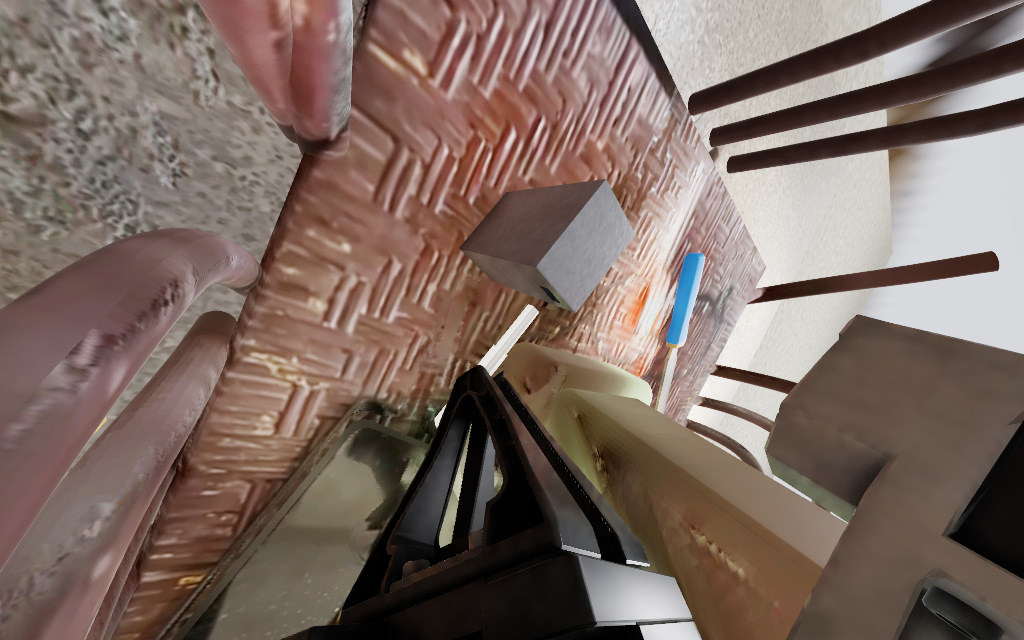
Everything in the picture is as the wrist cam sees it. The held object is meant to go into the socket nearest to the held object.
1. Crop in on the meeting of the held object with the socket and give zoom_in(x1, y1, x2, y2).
zoom_in(470, 250, 570, 350)
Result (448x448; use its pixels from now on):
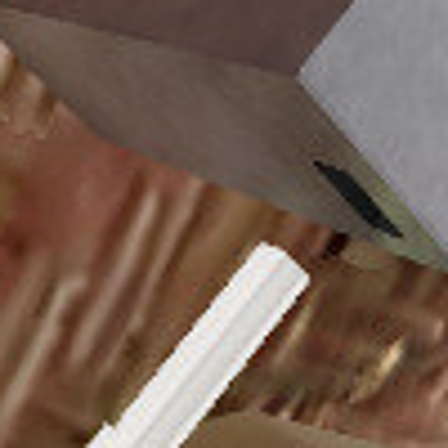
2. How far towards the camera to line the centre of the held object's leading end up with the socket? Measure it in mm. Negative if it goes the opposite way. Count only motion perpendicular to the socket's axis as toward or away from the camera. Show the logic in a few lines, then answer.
Leading end at (287, 259), socket at (359, 200)
Gap along the axis ≈ 7.8 mm
Pushed straight in, it lands at (334, 199)
Its miss has a component of 14.3 px further from the camera
Scale that way ≈ 2.53 px/mm
Offset = 14.3 / 2.53 = 5.7 mm
So: +5.7
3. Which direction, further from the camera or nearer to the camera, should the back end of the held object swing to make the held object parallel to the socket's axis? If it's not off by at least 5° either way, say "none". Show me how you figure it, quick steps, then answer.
If it were straight, the held object would be seen about 79° from end-on
It's seen about 80° from end-on
Its back end leans 80 - 79 = 1° further from the camera, so its leading end points nearer to the camera
So: none
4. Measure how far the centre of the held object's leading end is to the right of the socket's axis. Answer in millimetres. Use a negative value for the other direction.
-2.0
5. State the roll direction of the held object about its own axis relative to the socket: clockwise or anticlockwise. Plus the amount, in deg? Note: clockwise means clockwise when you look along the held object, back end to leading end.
Hard to tell from this view: somewhere between 10° clockwise and 18° anticlockwise. A closer look or another angle would help.
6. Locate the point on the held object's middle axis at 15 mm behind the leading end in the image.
(194, 376)
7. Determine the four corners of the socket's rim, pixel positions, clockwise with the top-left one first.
(309, 159), (348, 171), (409, 242), (370, 227)
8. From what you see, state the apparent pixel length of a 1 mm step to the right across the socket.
10.4
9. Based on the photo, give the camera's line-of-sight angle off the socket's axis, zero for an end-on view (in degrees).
75°
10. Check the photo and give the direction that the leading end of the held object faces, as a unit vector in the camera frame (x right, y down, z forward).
[0.62, -0.78, 0.10]
